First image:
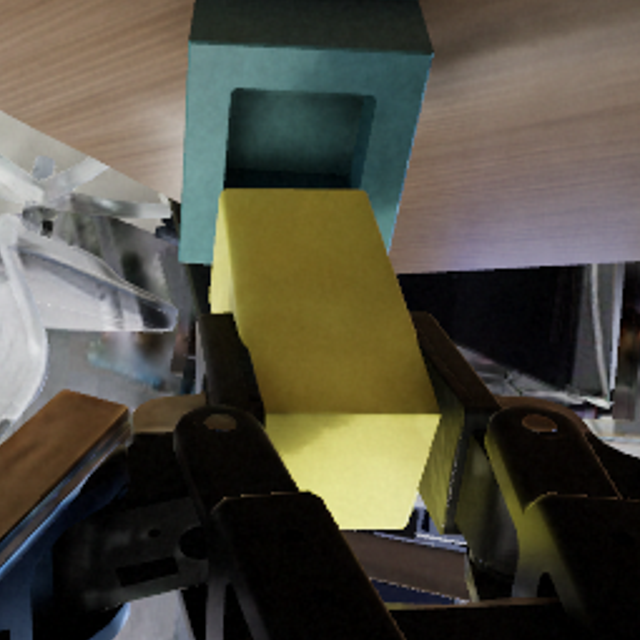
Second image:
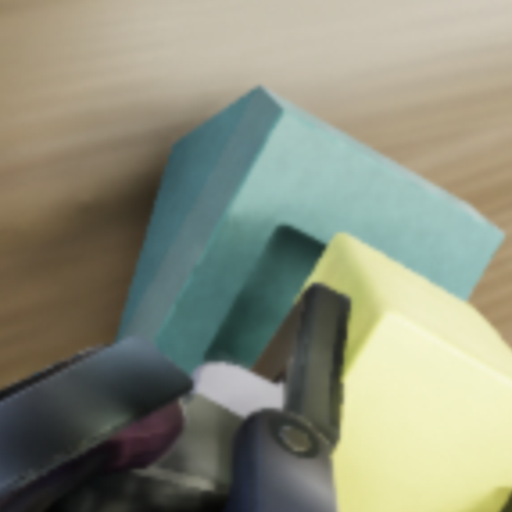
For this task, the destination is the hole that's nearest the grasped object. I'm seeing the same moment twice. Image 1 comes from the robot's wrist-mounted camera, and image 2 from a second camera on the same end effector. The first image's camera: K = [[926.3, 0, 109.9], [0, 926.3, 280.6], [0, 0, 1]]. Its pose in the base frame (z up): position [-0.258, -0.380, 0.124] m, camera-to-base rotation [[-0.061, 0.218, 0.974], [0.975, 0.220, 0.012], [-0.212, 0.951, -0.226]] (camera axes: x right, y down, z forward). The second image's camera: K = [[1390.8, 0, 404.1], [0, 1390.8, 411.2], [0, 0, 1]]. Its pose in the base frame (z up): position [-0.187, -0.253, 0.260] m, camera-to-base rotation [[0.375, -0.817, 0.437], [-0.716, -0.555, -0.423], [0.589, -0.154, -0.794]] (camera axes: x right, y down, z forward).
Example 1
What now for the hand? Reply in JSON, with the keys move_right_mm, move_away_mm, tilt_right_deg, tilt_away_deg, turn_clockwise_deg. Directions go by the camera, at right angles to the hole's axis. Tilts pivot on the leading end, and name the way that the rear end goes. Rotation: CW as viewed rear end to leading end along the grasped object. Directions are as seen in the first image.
{"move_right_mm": 2.8, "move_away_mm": -6.8, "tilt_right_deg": -7, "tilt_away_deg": -2, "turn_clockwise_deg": -1}
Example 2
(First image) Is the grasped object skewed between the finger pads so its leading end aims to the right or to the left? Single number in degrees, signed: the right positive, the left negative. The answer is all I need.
-1
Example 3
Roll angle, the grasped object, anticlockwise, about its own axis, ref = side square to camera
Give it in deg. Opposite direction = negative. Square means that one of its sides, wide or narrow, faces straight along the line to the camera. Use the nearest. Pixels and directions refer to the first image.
-17
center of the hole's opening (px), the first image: (295, 154)
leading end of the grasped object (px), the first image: (284, 246)
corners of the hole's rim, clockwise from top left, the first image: (231, 87), (377, 95), (354, 215), (221, 206)
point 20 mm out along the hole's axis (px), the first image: (297, 204)
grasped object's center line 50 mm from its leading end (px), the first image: (326, 432)
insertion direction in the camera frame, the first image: [0.13, -0.63, 0.76]
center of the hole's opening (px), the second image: (310, 328)
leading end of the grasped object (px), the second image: (366, 343)
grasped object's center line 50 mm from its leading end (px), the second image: (409, 433)
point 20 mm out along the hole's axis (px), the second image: (330, 363)
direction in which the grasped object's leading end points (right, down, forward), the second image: [-0.15, -0.30, 0.94]
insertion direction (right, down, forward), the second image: [-0.25, -0.37, 0.90]
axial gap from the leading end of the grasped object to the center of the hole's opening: 25.2 mm
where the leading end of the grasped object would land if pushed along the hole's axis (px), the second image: (337, 301)
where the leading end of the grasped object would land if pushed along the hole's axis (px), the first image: (283, 180)
